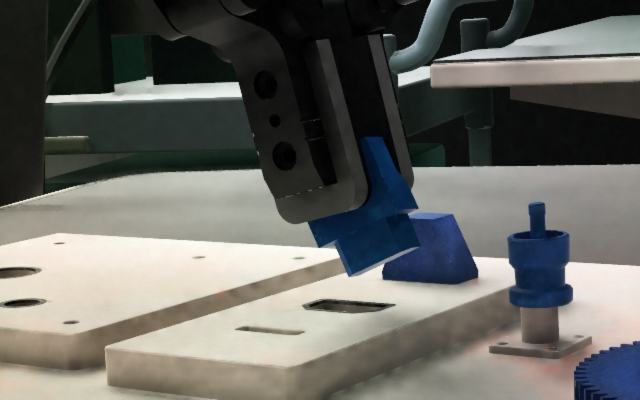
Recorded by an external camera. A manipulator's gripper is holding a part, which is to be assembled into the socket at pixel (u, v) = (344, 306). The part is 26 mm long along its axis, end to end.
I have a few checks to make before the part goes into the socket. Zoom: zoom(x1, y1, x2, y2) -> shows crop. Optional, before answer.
zoom(240, 130, 510, 400)
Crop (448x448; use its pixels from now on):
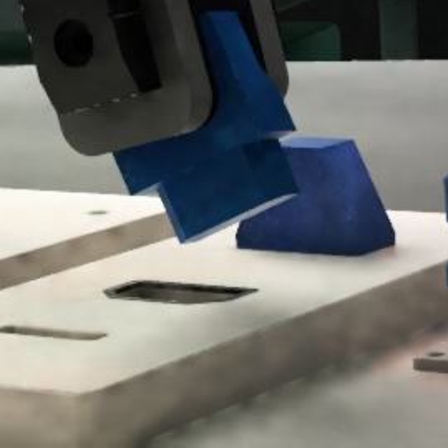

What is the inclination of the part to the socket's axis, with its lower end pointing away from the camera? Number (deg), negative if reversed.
-14.7
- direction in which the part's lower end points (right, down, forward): [0.39, 0.91, -0.13]
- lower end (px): (237, 220)
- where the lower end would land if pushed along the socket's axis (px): (241, 302)
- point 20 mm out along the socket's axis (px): (165, 150)
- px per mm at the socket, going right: 7.2

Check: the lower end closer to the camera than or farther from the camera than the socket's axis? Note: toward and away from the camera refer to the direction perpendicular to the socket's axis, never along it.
closer

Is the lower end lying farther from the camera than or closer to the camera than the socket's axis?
closer
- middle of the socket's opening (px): (173, 292)
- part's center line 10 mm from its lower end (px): (207, 152)

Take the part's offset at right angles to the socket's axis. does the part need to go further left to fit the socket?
yes

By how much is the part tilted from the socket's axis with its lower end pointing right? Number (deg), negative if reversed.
20.4

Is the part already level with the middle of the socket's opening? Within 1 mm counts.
no
